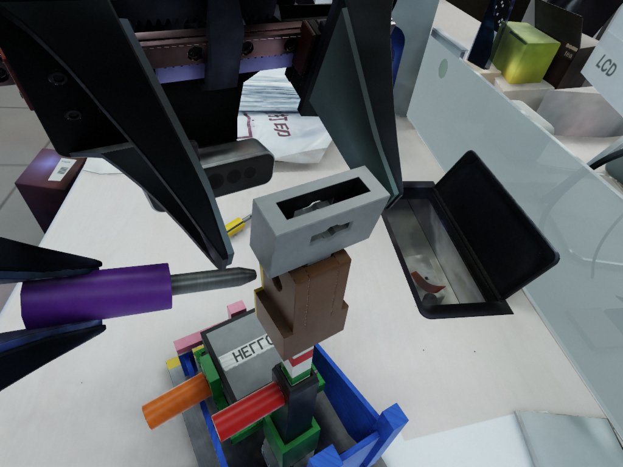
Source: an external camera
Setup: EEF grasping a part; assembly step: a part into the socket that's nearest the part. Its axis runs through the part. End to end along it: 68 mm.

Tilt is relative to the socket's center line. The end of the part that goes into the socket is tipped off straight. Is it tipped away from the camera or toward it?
away
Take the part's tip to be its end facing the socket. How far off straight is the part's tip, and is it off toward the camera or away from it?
4°, away from the camera
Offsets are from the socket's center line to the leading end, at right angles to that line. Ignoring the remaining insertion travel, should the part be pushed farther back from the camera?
Yes.
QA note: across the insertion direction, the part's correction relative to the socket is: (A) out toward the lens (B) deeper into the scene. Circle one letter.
B
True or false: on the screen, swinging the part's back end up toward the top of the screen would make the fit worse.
True
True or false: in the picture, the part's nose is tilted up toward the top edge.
False
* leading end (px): (255, 274)
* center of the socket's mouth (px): (276, 281)
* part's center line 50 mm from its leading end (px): (100, 294)
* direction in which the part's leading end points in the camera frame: [0.89, -0.07, 0.46]
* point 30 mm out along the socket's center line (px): (201, 312)
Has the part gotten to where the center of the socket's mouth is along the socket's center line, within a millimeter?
no
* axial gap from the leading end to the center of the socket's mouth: 8 mm
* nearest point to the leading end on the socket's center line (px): (258, 288)
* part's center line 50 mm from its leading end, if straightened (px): (109, 333)
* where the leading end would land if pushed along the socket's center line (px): (273, 267)
